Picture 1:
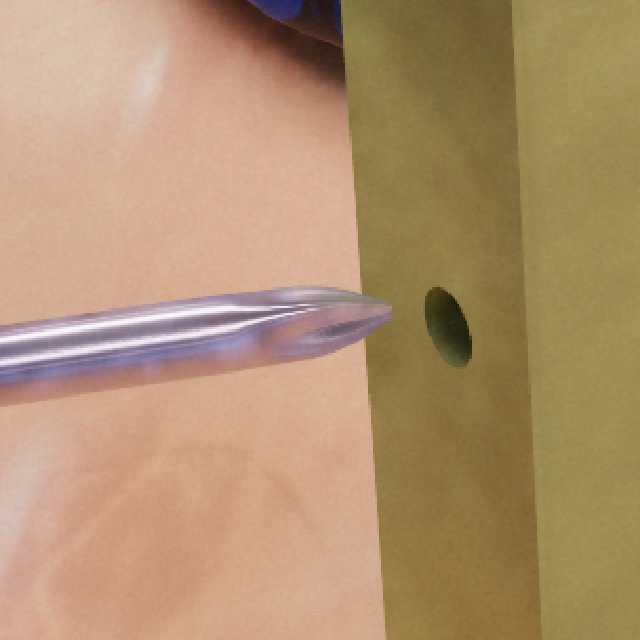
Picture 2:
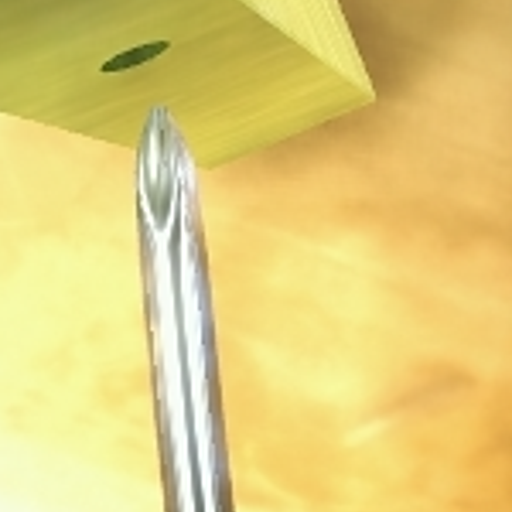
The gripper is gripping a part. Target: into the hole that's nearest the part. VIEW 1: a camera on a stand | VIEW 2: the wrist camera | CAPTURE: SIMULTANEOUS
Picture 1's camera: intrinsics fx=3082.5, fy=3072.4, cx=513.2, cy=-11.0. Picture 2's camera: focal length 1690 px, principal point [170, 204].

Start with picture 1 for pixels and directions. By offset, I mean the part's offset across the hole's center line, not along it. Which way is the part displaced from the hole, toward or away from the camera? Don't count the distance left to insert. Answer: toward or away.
toward

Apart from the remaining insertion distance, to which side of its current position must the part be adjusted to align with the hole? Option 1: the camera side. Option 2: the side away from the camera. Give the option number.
2

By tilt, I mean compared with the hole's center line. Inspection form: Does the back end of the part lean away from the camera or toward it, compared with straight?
The back end leans 10.7° away from the camera.

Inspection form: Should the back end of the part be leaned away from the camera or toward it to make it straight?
The back end should be leaned 10.7° toward the camera.

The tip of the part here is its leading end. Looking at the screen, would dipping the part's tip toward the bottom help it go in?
No
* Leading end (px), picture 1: [388, 310]
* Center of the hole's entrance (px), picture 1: [448, 328]
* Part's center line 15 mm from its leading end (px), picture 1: [201, 337]
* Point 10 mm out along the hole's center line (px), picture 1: [341, 366]
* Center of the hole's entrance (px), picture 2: [135, 57]
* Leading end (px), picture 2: [159, 107]
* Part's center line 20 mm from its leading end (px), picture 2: [180, 330]
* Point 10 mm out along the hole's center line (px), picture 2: [173, 156]
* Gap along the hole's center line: 6 mm
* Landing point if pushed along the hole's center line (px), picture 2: [135, 44]
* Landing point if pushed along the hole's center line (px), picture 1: [454, 287]
